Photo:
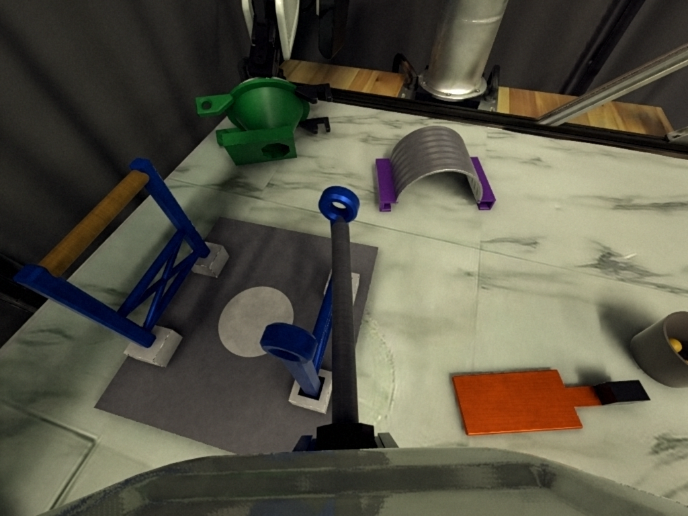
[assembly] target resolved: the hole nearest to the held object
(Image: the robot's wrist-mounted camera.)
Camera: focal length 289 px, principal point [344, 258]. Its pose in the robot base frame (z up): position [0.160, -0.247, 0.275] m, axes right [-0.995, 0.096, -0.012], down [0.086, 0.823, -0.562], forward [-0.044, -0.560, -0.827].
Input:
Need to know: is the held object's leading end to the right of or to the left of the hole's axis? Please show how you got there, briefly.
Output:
Leading end at [340, 218], hole at [336, 211]
Gap along the axis ≈ 1.7 mm
Pushed straight in, it lands at [340, 216]
Its miss has a component of 5.4 px to the right
Scale that way ≈ 1.45 px/mm
Offset = 5.4 / 1.45 = 3.7 mm
Final answer: right
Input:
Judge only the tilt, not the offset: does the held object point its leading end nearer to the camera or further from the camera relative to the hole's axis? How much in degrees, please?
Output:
6° further
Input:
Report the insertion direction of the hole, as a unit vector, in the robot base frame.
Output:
[-0.34, -0.94, 0.00]
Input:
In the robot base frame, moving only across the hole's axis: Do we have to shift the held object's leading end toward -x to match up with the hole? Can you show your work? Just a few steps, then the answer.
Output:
Move to the right ≈ -3.7 mm, along [-0.91, 0.33, -0.25]
Move further from the camera ≈ -3.4 mm, along [0.24, -0.09, -0.97]
x: -3.7 × -0.91 + -3.4 × 0.24 = 2.6 mm
Final answer: no
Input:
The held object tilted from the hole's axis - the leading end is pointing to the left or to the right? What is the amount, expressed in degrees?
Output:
15° left
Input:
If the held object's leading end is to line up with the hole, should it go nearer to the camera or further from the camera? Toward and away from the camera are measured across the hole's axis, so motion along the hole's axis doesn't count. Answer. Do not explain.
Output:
nearer
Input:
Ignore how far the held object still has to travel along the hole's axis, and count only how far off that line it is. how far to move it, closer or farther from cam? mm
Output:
closer, 3.4 mm
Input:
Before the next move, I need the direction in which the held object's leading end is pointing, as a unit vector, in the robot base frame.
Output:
[-0.07, -1.00, -0.03]
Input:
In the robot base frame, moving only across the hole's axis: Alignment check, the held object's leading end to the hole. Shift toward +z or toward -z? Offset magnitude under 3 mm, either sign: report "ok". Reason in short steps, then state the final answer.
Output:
Move to the right ≈ -3.7 mm, along [-0.91, 0.33, -0.25]
Move further from the camera ≈ -3.4 mm, along [0.24, -0.09, -0.97]
z: -3.7 × -0.25 + -3.4 × -0.97 = 4.2 mm
Final answer: +z
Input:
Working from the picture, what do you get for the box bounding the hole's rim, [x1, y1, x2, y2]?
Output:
[325, 202, 348, 219]
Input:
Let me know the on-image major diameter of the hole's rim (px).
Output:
24
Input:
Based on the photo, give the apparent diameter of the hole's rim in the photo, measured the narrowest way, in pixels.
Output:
16
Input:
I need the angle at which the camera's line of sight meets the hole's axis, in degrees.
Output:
49
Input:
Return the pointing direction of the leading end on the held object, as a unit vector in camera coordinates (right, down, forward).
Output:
[-0.03, -0.81, 0.58]
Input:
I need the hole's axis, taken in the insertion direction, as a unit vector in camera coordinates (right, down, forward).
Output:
[0.25, -0.80, 0.54]
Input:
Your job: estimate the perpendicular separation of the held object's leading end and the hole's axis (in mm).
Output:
5.0
